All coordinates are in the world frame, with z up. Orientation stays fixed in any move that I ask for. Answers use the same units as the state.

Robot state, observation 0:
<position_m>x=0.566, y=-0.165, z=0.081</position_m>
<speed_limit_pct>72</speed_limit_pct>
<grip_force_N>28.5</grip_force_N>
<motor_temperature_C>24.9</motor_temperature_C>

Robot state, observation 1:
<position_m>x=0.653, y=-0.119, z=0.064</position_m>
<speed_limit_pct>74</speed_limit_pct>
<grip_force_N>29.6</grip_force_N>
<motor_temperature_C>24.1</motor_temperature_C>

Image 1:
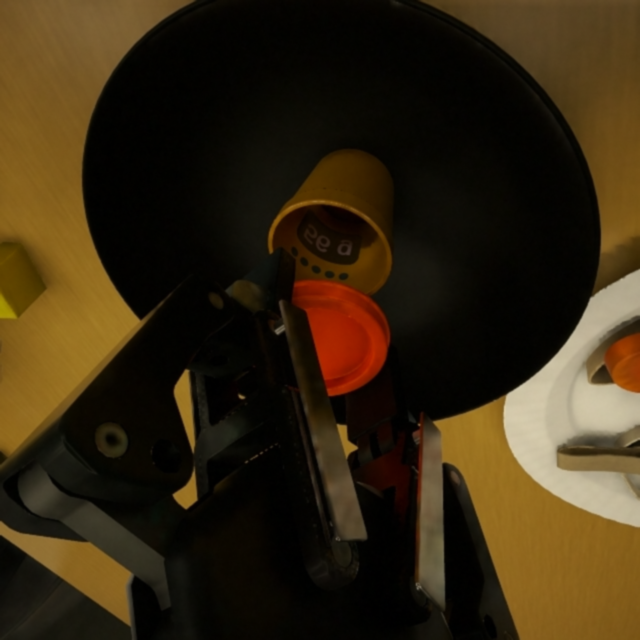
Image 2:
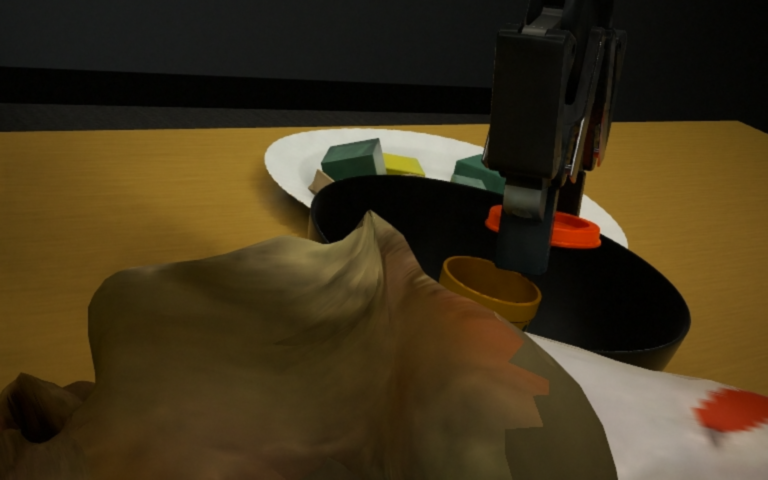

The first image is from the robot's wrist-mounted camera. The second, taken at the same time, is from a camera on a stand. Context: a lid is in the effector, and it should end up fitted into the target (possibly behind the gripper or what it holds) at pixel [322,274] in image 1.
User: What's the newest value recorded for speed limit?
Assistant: 74%

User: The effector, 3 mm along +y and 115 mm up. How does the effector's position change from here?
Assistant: x=0.000, y=0.003, z=0.115

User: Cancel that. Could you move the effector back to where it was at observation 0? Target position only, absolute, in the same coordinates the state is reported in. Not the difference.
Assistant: x=0.566, y=-0.165, z=0.081
